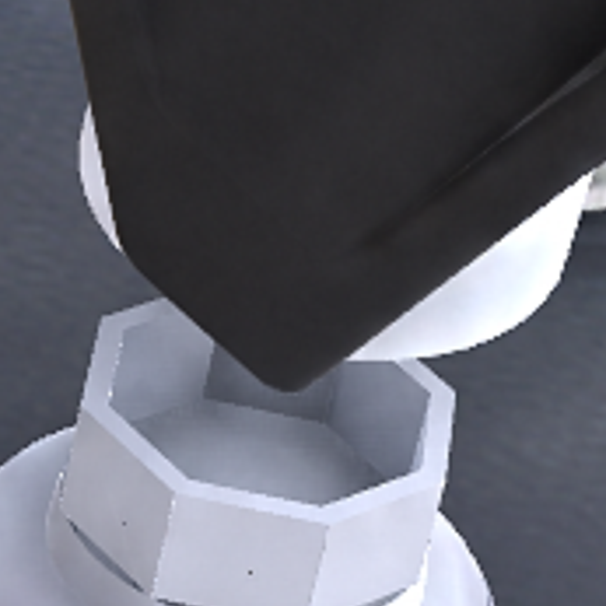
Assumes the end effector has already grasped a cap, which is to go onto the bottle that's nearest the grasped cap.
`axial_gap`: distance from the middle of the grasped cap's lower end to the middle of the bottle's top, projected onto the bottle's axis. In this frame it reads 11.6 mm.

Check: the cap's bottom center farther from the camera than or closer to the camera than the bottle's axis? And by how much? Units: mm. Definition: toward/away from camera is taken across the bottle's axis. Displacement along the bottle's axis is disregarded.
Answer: farther, 2 mm

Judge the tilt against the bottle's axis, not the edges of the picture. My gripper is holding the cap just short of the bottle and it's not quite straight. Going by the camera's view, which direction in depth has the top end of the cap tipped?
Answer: Toward the camera

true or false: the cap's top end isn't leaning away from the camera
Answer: true

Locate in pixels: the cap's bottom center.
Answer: (322, 210)

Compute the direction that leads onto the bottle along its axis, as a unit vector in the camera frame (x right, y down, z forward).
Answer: [-0.25, 0.80, 0.54]

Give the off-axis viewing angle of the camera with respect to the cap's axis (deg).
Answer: 50°

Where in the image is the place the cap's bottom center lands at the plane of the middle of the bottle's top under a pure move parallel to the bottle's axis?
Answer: (282, 376)

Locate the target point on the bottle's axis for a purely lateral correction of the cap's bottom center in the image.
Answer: (312, 231)
